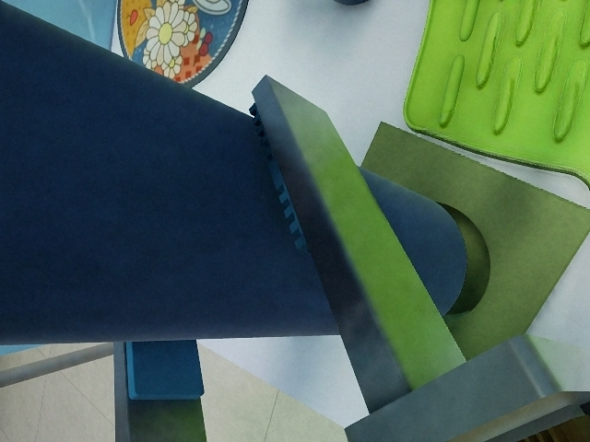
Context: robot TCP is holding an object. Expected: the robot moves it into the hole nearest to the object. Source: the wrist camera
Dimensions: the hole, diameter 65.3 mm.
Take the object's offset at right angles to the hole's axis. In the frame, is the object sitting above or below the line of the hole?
Above

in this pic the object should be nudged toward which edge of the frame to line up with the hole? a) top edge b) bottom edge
b

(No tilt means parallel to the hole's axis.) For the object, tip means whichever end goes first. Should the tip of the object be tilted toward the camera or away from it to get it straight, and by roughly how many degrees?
Away from the camera, 4°

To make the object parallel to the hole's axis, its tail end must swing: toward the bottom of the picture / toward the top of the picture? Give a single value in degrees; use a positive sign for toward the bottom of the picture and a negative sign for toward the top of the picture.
13

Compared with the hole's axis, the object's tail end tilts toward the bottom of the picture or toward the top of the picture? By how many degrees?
Up, 13 deg

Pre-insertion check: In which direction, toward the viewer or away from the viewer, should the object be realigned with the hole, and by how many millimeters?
Away from the viewer, 1 mm
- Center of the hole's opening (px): (423, 262)
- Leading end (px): (399, 262)
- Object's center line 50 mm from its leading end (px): (334, 248)
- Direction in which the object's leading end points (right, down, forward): [0.66, 0.17, 0.73]
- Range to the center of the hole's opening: 24.3 cm
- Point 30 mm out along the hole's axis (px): (402, 269)
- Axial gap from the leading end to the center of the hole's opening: 34 mm
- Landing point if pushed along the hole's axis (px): (424, 255)
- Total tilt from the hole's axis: 13 deg
